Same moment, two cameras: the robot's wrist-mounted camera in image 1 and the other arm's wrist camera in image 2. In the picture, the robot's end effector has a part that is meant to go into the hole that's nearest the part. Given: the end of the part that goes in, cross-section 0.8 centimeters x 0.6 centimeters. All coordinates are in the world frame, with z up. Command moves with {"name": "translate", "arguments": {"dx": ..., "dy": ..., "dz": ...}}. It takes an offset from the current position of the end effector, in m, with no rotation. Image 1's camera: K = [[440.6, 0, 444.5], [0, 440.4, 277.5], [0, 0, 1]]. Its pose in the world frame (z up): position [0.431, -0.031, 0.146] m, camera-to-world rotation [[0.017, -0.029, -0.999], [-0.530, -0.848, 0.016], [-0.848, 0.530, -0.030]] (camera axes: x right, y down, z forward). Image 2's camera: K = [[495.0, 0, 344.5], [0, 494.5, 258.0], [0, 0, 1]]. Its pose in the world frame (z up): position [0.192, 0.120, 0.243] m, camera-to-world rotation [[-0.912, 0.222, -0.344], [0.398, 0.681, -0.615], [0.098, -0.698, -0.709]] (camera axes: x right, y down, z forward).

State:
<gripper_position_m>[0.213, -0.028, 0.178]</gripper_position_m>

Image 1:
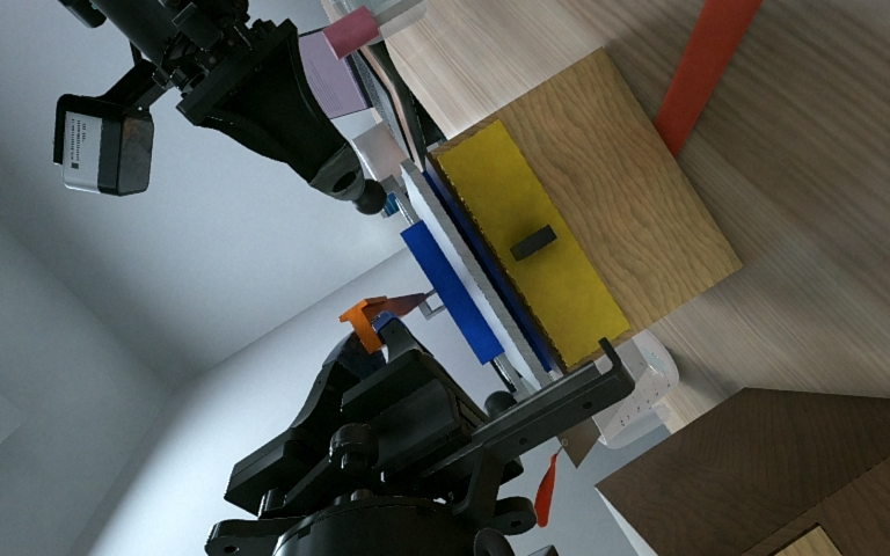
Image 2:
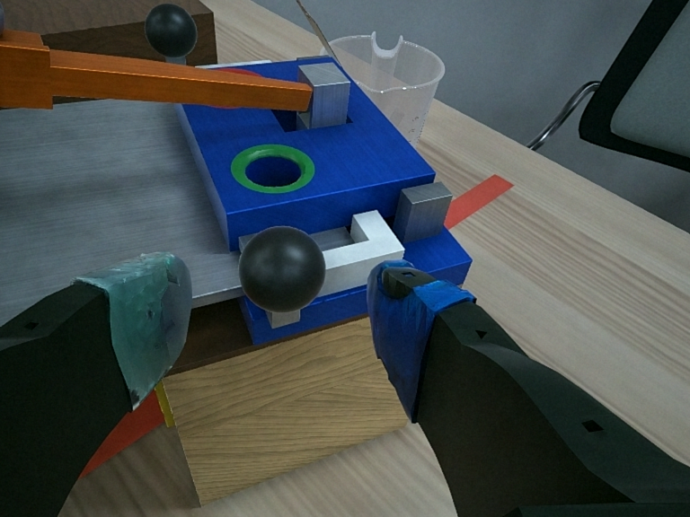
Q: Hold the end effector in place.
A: {"name": "translate", "arguments": {"dx": 0.000, "dy": 0.000, "dz": 0.000}}
